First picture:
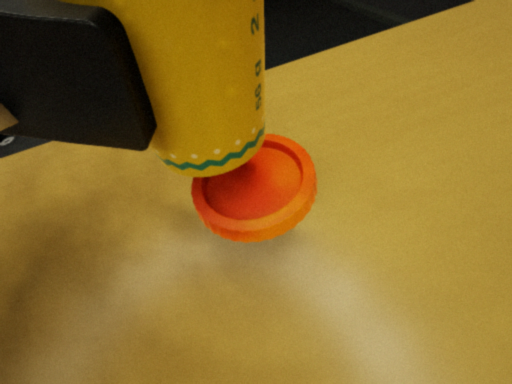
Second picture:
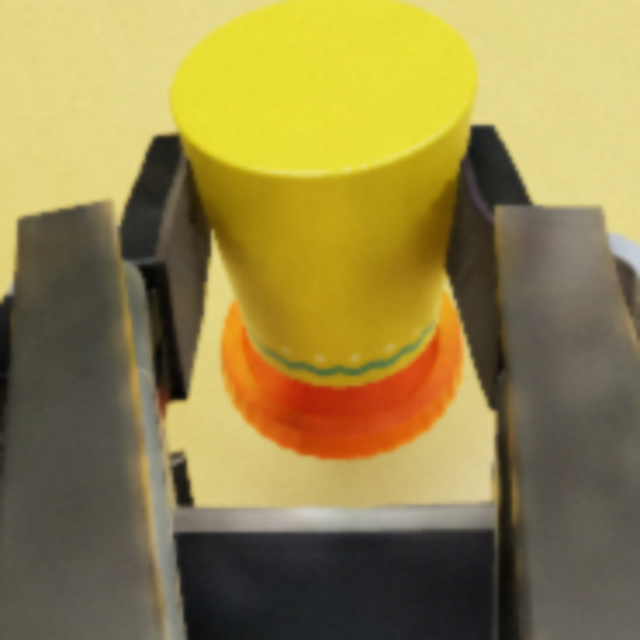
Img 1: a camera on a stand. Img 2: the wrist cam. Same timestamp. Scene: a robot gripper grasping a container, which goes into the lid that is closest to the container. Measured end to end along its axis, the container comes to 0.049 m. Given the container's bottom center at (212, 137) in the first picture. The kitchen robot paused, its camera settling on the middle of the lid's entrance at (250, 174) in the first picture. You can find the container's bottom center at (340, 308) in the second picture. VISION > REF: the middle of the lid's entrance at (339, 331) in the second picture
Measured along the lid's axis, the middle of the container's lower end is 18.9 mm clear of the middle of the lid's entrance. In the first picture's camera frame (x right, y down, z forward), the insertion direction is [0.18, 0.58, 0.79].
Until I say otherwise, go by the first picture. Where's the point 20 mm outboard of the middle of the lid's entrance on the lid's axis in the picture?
(238, 132)
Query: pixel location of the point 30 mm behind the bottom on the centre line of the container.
(172, 25)
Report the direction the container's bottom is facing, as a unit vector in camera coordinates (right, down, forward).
[0.12, 0.61, 0.79]
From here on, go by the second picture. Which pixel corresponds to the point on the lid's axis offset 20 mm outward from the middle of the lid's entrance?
(336, 266)
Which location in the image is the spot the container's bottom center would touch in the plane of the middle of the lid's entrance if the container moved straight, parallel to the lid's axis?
(343, 368)
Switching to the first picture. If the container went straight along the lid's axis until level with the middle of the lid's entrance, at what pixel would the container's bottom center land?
(228, 175)
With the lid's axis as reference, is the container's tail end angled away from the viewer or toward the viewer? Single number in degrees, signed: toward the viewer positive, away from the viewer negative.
0
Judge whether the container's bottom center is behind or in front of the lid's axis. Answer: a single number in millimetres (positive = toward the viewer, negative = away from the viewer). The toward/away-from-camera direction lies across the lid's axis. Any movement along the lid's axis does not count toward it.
-3
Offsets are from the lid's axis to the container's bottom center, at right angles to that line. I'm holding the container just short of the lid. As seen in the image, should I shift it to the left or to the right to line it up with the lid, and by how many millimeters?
To the right, 8 mm
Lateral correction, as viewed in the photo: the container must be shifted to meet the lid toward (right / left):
Right
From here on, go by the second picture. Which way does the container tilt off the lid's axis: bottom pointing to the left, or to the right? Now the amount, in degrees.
right, 1 degree
